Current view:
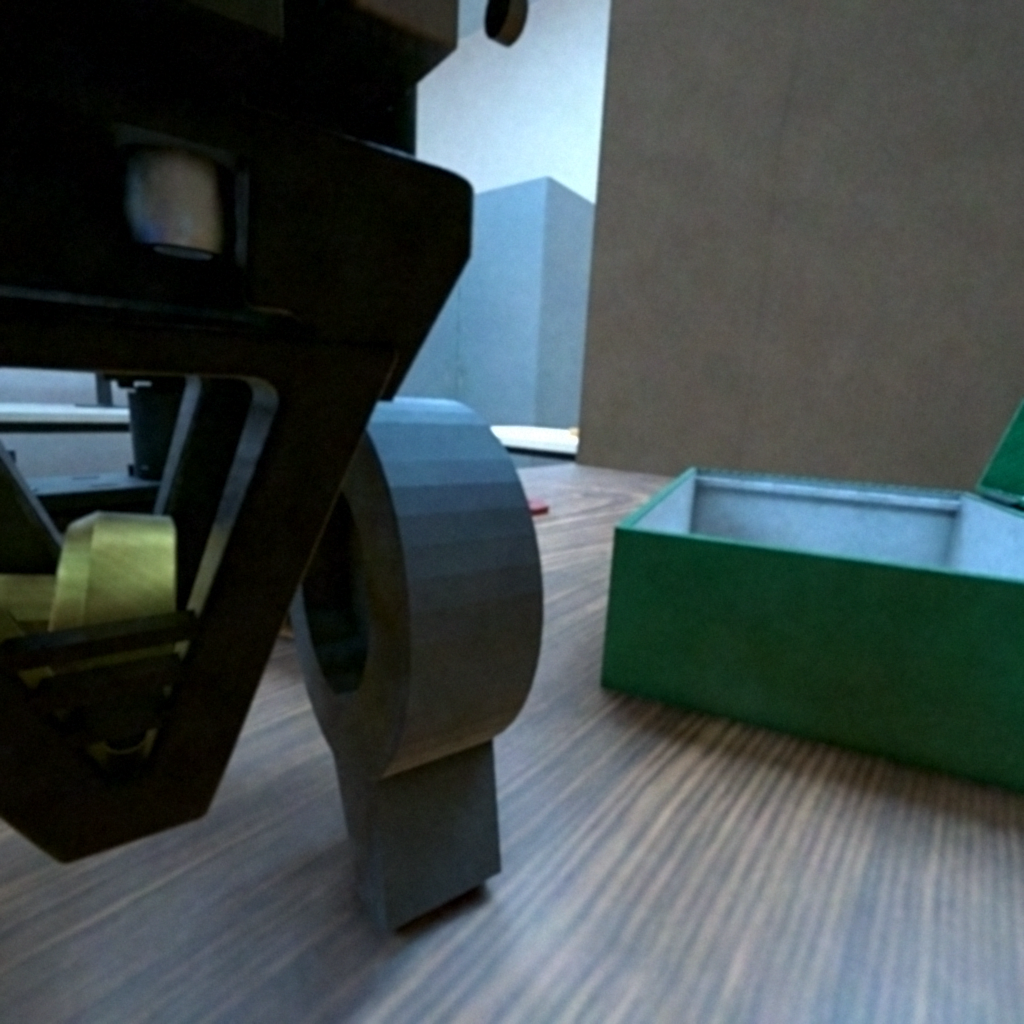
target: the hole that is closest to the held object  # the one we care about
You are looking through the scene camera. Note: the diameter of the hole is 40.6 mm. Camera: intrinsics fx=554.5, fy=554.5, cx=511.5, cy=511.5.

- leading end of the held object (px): (159, 647)
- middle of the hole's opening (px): (328, 584)
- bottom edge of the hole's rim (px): (342, 700)
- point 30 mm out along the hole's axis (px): (130, 612)
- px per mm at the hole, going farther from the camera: 1.6
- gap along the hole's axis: 26.8 mm
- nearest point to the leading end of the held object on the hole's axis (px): (155, 609)
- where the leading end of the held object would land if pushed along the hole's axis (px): (338, 616)

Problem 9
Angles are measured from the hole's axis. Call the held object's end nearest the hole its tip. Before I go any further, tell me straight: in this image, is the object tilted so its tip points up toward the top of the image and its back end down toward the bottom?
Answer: No

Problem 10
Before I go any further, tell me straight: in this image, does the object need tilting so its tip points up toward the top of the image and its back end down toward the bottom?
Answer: Yes

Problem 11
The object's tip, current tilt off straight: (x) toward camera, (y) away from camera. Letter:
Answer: y

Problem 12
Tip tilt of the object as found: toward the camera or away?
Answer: As found, the tip is tilted 2.5° away from the camera.

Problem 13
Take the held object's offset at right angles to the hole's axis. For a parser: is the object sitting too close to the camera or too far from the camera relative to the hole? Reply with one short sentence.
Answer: It is too close to the camera.
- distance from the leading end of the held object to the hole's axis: 7.0 mm
